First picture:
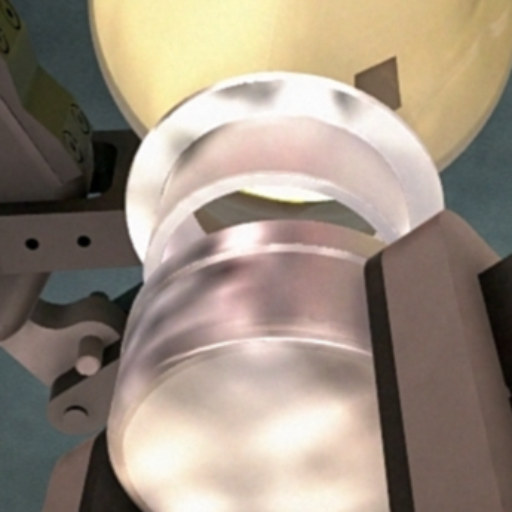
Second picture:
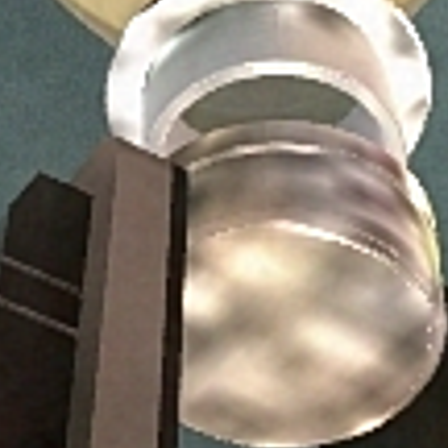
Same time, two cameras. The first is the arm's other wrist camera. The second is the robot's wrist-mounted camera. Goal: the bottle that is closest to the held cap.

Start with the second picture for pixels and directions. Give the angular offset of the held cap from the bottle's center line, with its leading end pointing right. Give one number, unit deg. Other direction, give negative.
1

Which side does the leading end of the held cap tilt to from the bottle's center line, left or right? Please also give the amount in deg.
1° right

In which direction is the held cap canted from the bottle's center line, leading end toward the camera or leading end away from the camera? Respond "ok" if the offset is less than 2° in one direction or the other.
ok

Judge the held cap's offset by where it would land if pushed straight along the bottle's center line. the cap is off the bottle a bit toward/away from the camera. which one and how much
away, 1.7 mm

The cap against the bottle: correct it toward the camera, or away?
toward the camera
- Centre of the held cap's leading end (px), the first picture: [293, 351]
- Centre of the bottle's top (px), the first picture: [278, 289]
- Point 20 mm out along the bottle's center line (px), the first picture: [264, 454]
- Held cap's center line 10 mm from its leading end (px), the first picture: [288, 440]
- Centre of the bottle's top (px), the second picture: [274, 171]
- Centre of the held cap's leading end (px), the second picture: [277, 241]
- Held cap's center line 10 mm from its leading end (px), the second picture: [282, 323]
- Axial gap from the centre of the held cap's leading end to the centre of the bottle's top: 7.6 mm
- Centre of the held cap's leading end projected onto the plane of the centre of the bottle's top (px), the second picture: [271, 186]
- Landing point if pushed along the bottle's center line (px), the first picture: [296, 295]
